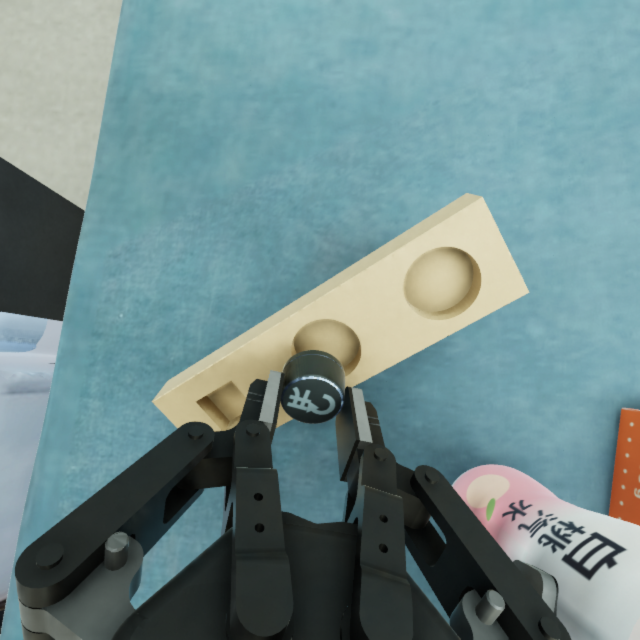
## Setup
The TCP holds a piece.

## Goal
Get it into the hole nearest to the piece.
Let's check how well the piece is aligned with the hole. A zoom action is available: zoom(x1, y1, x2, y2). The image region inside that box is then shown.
zoom(230, 300, 380, 450)
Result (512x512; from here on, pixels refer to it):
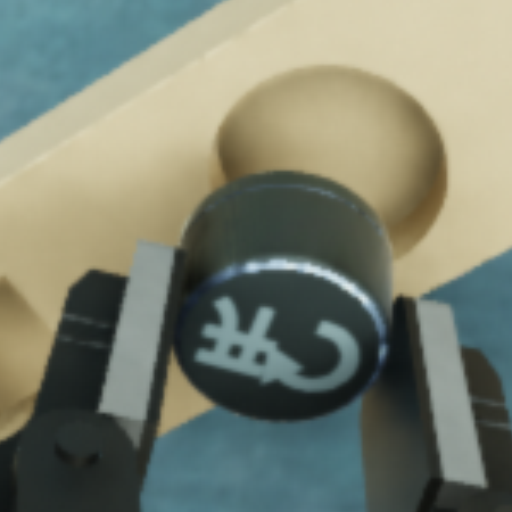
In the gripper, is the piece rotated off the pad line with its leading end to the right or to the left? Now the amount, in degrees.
0°
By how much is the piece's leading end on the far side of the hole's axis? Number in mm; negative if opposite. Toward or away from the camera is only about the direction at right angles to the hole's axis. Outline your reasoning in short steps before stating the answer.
Leading end at (285, 256), hole at (328, 175)
Gap along the axis ≈ 14.2 mm
Pushed straight in, it lands at (290, 208)
Its miss has a component of 36.4 px further from the camera
Scale that way ≈ 5.8 px/mm
Offset = 36.4 / 5.8 = 6.3 mm
So: +6.3
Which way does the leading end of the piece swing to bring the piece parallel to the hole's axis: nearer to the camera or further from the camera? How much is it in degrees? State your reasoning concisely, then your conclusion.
Leading end at (285, 256)
10 mm back along its center line: (283, 302)
If it were straight, that would be at (281, 294)
The difference has a component of 8.0 px further from the camera
At about 6.24 px/mm, that's 8.0 / 6.24 = 1.3 mm
Its rear end leans asin(1.3 / 10) = 7° that way, so its leading end points nearer to the camera
So: further, 7°
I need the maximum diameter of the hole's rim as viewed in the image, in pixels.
240 px
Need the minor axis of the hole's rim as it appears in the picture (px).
212 px
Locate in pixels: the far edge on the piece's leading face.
(278, 337)
